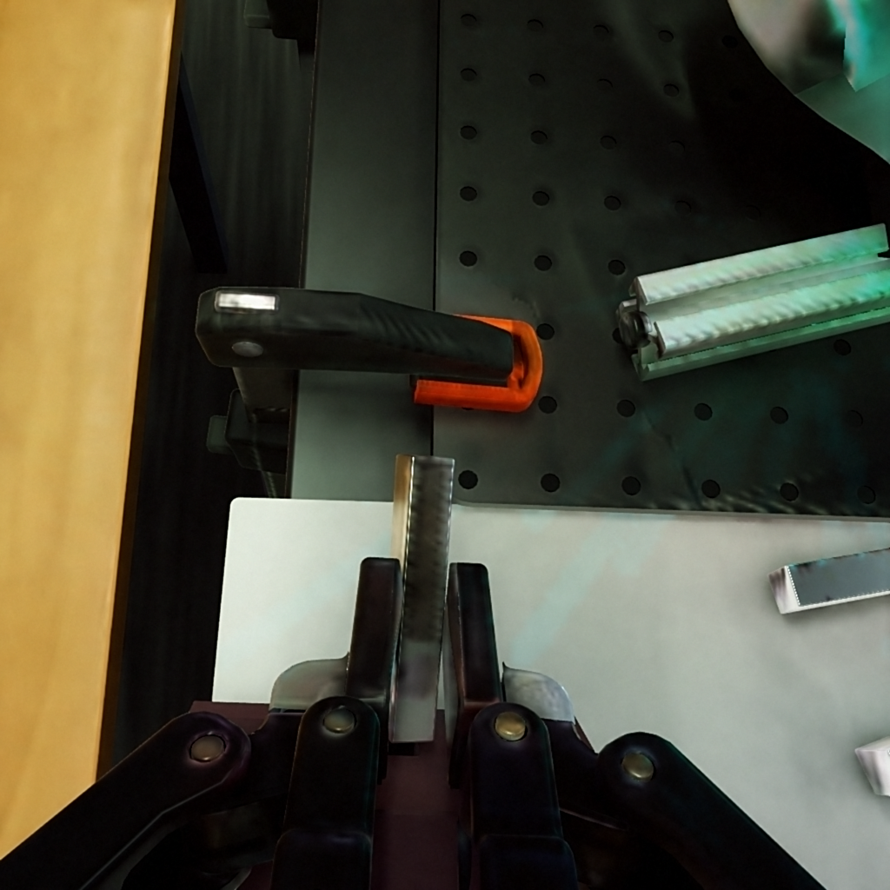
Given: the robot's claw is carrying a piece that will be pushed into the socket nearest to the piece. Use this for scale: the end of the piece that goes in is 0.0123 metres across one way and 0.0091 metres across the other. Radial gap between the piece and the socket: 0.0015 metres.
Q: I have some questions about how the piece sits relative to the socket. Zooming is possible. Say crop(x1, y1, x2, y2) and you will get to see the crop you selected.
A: crop(260, 490, 630, 860)
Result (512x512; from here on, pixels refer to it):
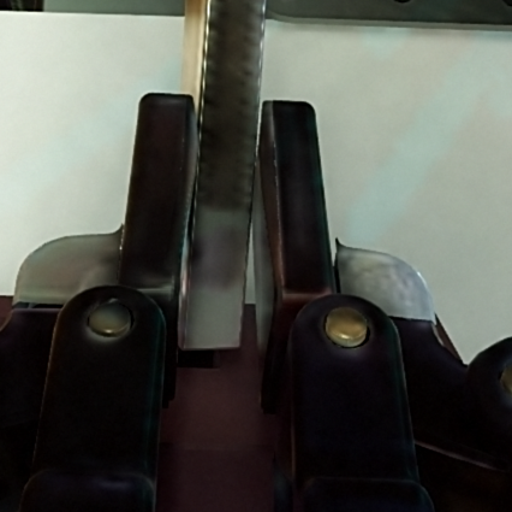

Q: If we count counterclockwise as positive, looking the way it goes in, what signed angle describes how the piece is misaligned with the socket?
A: 11°

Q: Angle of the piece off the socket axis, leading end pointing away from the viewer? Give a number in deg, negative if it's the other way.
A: -5

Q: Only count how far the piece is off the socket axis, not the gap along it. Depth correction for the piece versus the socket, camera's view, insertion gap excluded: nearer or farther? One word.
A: farther

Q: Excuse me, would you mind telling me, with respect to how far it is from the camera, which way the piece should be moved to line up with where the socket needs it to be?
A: Farther from the camera

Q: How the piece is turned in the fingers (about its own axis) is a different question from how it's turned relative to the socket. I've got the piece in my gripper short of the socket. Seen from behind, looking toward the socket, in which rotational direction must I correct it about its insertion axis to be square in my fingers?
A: Clockwise

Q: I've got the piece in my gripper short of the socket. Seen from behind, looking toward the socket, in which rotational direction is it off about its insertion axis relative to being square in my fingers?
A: Counter-clockwise

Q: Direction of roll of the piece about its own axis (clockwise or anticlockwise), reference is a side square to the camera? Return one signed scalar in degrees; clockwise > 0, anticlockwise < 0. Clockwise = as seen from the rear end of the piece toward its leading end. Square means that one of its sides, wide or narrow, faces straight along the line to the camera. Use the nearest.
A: -16
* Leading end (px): [202, 338]
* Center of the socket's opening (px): [178, 343]
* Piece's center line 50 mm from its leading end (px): [224, 1]
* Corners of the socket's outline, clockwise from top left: [138, 321], [215, 323], [221, 368], [138, 366]
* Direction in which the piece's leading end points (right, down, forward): [-0.07, 1.00, 0.02]
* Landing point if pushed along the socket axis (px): [200, 359]
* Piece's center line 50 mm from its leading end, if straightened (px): [226, 5]
